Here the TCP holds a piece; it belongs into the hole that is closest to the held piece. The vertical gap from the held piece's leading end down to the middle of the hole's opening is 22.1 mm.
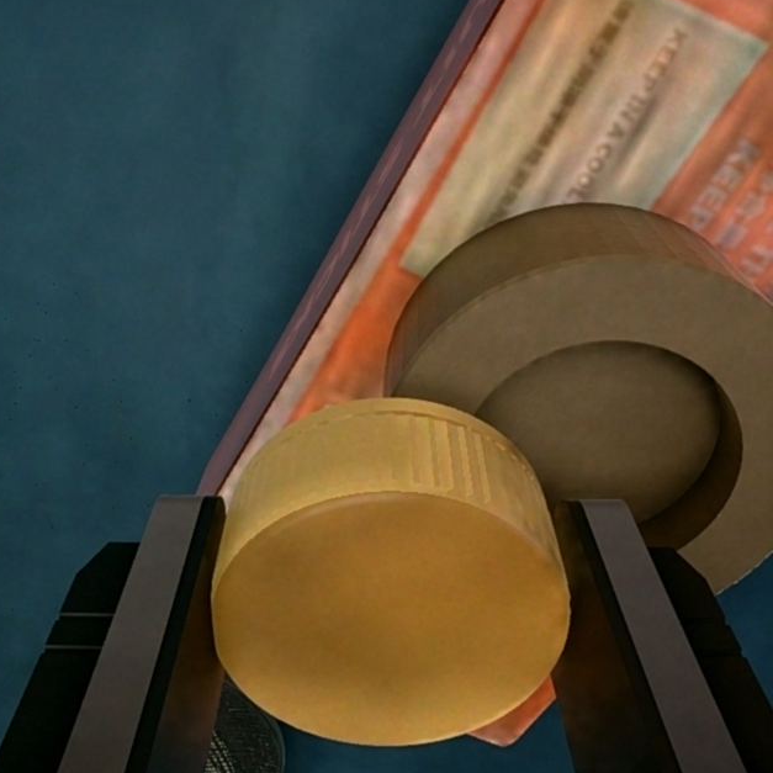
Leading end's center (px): [387, 531]
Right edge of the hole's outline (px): [743, 447]
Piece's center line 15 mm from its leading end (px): [389, 621]
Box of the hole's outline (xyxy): [459, 340, 743, 575]
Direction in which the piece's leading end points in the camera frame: [0.00, -0.50, 0.86]
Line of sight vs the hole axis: 35 deg
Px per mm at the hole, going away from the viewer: 5.5
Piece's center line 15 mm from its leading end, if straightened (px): [383, 616]
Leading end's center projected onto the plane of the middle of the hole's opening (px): [392, 438]
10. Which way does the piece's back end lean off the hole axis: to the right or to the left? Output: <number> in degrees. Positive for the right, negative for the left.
2
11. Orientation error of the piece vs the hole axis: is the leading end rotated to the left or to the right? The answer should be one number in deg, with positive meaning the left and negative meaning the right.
2
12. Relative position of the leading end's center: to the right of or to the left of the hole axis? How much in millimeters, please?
Left, 30 mm
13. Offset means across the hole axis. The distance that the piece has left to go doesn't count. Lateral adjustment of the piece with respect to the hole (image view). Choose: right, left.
Right
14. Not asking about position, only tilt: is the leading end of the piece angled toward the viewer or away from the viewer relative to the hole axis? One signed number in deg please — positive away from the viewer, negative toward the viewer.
-3
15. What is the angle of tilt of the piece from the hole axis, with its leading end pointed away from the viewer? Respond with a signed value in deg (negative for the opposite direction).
-3
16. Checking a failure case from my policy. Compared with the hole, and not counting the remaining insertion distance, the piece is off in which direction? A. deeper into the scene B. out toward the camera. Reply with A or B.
B
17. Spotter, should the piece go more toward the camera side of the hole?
No
